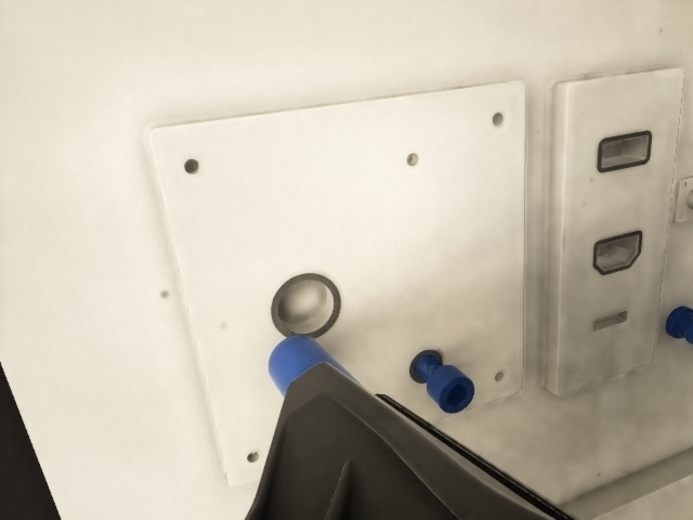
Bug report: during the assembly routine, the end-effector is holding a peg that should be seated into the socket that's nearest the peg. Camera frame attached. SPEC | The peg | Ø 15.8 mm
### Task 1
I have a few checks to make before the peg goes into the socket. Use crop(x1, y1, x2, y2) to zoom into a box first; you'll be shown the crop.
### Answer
crop(200, 260, 390, 450)
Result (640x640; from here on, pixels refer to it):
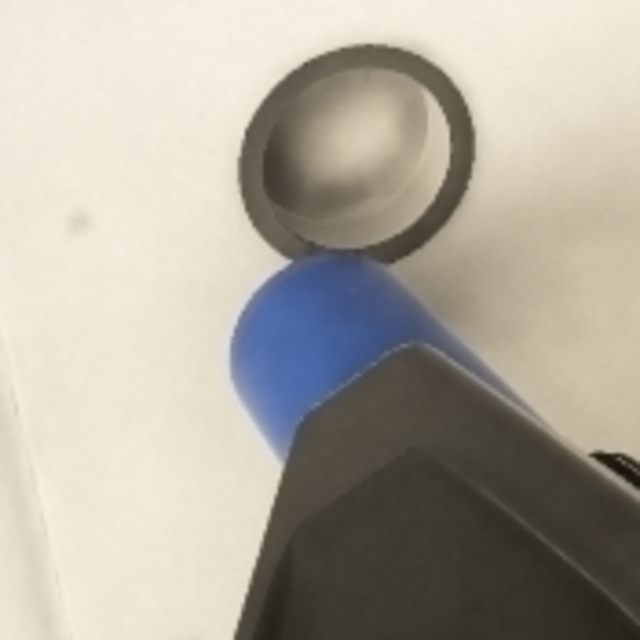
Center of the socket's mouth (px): (359, 160)
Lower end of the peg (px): (324, 344)
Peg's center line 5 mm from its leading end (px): (343, 368)
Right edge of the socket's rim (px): (453, 148)
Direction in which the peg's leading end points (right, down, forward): [-0.39, -0.19, 0.90]
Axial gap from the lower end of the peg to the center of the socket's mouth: 13.8 mm
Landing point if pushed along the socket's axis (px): (284, 271)

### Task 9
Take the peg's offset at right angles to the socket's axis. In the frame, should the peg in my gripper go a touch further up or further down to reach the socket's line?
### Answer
up

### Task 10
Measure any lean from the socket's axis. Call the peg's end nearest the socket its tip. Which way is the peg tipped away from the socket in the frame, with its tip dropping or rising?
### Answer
dropping

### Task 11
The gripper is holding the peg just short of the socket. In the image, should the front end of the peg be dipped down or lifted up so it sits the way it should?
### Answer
up
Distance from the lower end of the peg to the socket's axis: 11.8 mm
